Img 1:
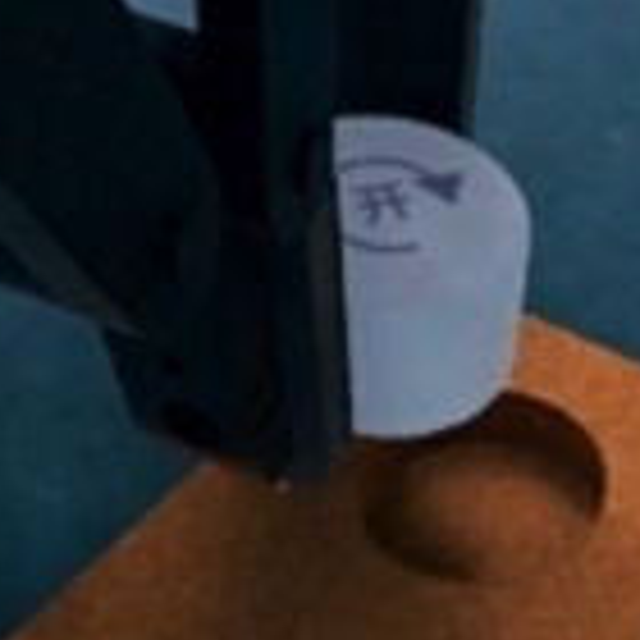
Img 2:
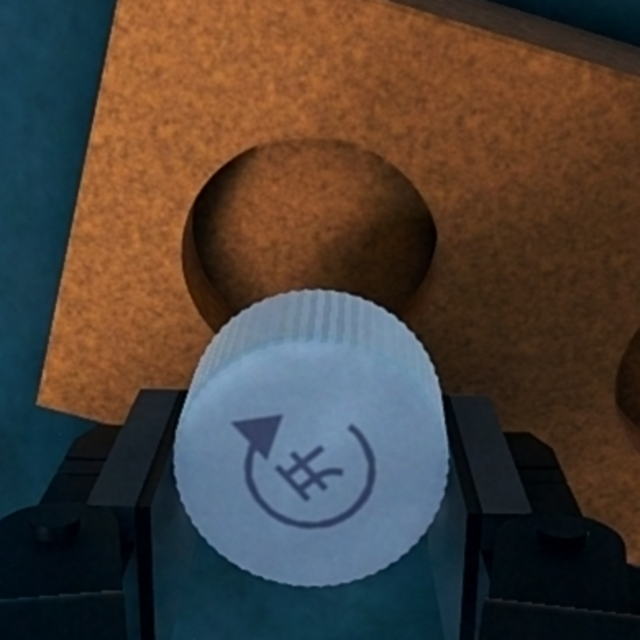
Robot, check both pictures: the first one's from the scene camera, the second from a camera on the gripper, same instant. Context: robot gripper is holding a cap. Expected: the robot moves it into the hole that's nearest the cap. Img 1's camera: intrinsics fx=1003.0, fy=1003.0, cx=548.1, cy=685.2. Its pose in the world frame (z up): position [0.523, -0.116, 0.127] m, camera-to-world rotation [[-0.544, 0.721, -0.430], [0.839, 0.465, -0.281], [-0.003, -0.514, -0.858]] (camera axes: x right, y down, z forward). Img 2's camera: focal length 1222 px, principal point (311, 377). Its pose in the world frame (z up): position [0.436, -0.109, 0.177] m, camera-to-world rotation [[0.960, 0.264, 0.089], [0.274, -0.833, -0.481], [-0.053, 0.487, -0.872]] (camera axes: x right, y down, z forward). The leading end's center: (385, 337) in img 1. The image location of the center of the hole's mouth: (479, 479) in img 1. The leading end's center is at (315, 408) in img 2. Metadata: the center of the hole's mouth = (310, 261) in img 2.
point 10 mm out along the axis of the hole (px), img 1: (474, 427)
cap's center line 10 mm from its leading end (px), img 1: (385, 270)
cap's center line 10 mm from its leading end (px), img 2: (312, 440)
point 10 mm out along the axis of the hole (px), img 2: (306, 291)
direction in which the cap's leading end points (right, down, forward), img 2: [0.04, -0.35, 0.94]
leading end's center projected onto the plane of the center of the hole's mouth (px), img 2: (324, 323)
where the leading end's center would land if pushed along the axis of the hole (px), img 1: (409, 474)
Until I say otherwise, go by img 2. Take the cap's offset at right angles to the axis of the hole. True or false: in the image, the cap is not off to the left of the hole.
True
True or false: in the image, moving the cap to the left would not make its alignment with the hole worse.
True
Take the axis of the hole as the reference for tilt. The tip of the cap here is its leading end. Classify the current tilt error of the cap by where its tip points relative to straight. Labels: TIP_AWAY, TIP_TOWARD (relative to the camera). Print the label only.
TIP_AWAY
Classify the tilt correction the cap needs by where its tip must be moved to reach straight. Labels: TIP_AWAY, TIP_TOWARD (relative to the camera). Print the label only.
TIP_TOWARD
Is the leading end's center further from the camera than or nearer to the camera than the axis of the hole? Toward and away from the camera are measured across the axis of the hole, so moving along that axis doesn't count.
further
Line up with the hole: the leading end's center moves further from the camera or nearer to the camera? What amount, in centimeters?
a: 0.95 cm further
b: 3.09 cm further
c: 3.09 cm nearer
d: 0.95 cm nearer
d
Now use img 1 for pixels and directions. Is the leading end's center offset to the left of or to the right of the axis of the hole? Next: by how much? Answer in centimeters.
0.97 cm left
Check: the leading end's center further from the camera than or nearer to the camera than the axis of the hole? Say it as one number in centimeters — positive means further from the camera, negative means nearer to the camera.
0.24
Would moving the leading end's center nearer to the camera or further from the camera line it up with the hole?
nearer
